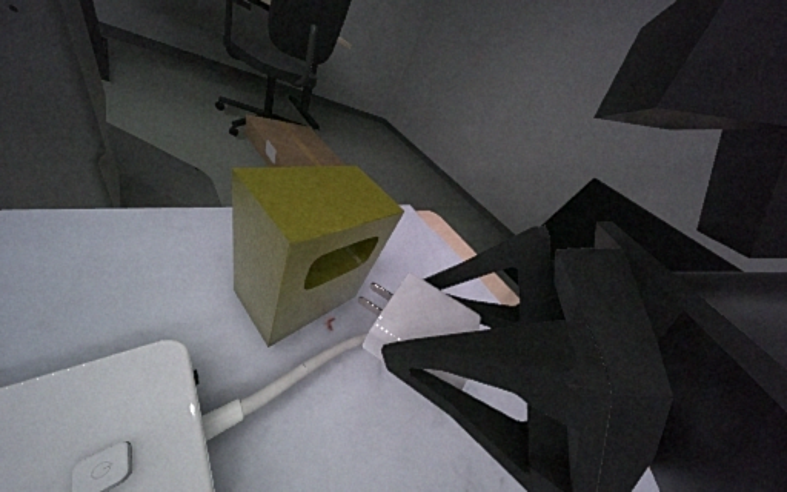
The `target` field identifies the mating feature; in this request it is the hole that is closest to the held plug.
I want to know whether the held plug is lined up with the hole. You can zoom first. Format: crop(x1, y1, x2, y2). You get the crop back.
crop(210, 160, 450, 400)
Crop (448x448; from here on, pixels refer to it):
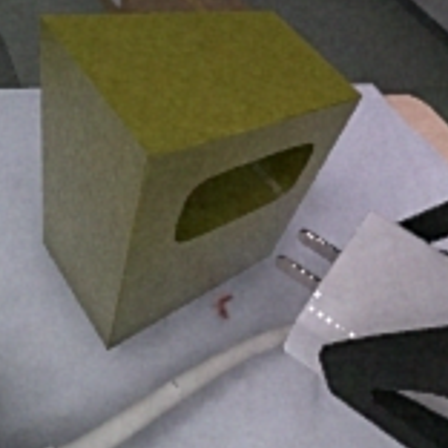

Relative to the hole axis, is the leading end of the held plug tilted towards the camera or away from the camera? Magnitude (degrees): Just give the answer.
5 degrees towards

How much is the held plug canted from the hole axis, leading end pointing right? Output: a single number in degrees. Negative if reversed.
-16

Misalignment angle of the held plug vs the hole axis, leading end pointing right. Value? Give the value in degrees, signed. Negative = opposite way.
-16

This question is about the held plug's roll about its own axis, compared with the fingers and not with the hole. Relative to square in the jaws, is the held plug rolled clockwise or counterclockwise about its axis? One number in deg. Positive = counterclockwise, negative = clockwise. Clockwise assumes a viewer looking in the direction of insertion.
+8

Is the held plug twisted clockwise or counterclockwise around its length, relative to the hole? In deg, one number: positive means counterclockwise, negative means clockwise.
+6

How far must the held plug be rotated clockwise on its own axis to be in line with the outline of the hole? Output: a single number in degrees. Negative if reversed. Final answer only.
+6

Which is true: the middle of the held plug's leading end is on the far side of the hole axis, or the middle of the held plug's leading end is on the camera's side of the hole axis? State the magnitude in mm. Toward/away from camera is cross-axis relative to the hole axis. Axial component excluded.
Hard to tell from this view: probably between 5 mm to the camera's side and 5 mm to the far side. I'd look again from closer, or from another side.

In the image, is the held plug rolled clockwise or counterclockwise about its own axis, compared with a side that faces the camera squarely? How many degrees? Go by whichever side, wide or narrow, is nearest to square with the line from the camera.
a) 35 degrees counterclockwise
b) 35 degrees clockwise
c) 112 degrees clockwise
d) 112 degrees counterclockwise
b

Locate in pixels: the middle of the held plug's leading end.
(287, 245)

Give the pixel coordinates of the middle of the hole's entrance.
(250, 189)

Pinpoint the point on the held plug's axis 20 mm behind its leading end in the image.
(341, 280)

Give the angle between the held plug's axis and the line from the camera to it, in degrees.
81

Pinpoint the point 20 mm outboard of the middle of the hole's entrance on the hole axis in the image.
(288, 235)

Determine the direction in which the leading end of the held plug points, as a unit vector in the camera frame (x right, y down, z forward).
[-0.84, -0.51, 0.16]

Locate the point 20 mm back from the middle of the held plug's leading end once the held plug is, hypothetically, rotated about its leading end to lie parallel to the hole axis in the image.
(329, 294)

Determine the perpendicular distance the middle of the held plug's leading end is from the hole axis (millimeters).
4
